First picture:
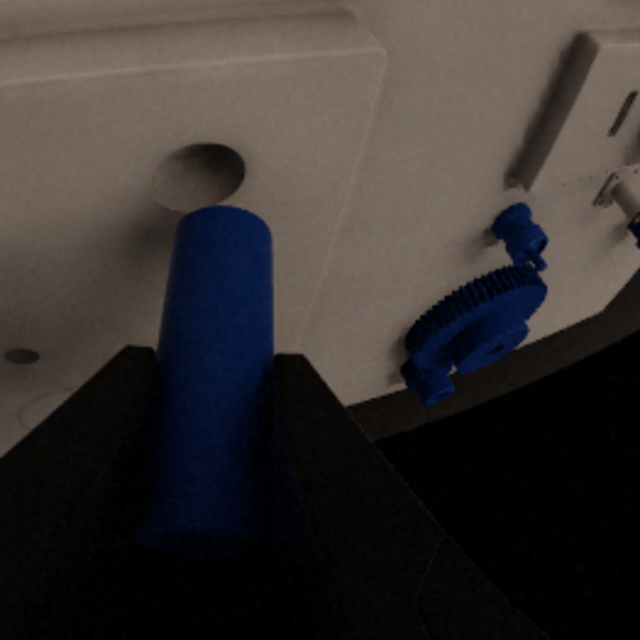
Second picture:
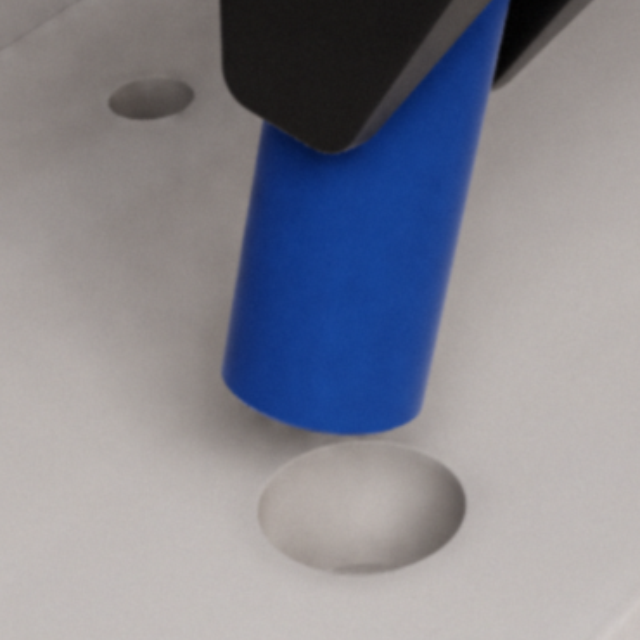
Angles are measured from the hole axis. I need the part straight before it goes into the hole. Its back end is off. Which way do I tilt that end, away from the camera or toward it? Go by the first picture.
Away from the camera.
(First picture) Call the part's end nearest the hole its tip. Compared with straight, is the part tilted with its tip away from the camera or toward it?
It's tilted with its tip away from the camera.
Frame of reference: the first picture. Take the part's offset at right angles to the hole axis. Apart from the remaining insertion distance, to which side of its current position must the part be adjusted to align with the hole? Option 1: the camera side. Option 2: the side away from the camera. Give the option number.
1
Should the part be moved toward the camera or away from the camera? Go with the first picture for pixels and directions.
toward the camera
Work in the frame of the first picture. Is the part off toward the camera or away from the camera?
away from the camera
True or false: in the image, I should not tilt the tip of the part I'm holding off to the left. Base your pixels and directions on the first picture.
False
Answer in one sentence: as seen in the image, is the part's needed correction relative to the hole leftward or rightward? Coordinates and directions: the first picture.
Its needed correction is leftward.
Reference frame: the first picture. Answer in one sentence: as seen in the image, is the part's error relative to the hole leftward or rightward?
Its error is rightward.
